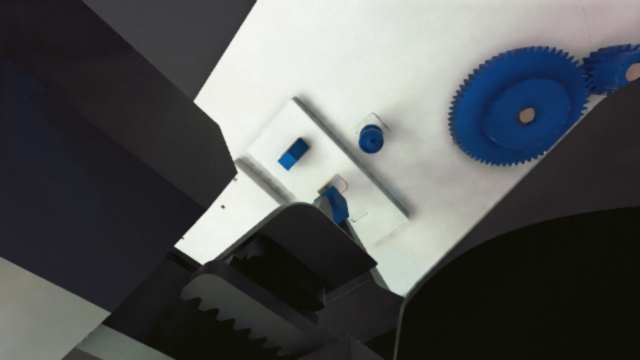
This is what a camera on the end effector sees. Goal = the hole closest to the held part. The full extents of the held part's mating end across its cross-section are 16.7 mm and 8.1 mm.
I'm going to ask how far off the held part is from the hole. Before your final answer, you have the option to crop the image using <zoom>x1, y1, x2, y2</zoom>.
<zoom>280, 160, 380, 260</zoom>
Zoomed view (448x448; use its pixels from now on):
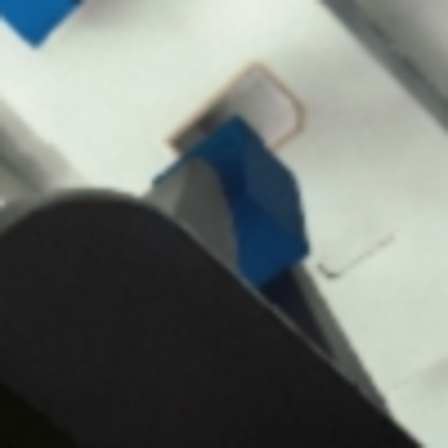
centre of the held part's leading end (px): [212, 164]
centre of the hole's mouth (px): [237, 132]
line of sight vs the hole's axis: 28 degrees
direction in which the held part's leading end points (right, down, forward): [0.02, -0.45, 0.89]
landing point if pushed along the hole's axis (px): [225, 121]

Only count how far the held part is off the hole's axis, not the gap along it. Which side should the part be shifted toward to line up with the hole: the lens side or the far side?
the far side

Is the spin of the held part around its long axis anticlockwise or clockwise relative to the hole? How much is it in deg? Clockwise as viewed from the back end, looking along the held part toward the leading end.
3 degrees clockwise

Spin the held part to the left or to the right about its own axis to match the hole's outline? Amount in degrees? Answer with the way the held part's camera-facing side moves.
3 degrees left

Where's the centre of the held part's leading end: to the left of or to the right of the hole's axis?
left

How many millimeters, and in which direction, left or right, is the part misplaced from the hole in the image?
2.2 mm, left
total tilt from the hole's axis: 9 degrees
